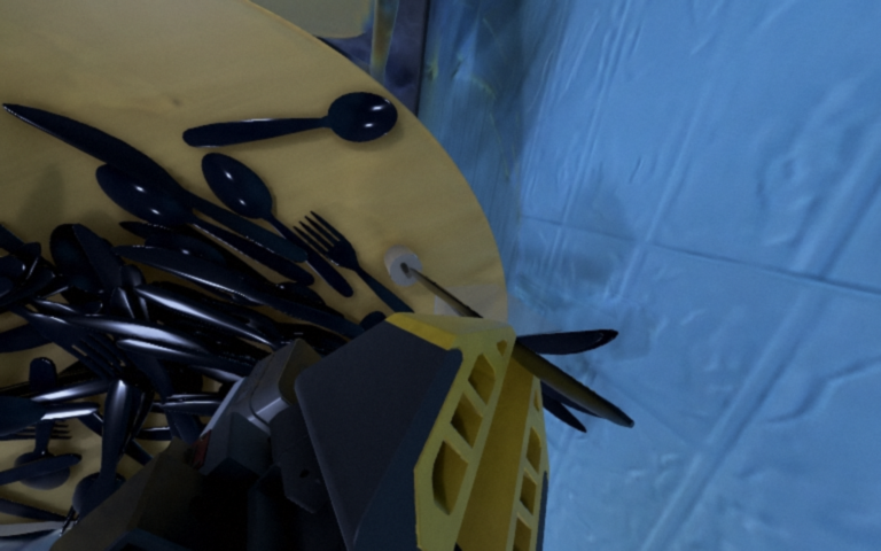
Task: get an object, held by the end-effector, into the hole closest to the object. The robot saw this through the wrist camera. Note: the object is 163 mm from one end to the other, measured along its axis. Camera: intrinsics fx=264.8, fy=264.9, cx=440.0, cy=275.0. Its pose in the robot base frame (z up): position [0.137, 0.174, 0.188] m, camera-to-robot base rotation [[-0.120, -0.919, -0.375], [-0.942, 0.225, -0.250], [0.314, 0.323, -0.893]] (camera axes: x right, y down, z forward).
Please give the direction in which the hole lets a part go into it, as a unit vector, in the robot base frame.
[0.00, 0.00, -1.00]

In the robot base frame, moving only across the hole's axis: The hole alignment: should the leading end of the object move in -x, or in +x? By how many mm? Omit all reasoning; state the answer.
3 mm -x

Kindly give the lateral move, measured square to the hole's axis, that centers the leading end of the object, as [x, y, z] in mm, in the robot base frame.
[-2.8, 1.9, 0.0]

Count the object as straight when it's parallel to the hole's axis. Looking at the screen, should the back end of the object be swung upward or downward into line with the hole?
downward

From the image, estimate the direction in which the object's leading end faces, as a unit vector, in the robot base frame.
[-0.06, 0.11, -0.99]

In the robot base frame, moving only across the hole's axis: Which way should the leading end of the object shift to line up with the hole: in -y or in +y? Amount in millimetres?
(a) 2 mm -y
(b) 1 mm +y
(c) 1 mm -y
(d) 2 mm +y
d

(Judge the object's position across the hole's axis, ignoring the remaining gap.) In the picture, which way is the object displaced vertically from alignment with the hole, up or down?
Up

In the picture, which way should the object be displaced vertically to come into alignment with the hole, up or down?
Down

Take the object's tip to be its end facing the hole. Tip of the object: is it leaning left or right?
Left.
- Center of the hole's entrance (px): (406, 270)
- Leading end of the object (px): (411, 271)
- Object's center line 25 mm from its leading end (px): (422, 280)
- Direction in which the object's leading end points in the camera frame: [-0.41, -0.24, 0.88]
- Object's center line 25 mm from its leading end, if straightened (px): (419, 283)
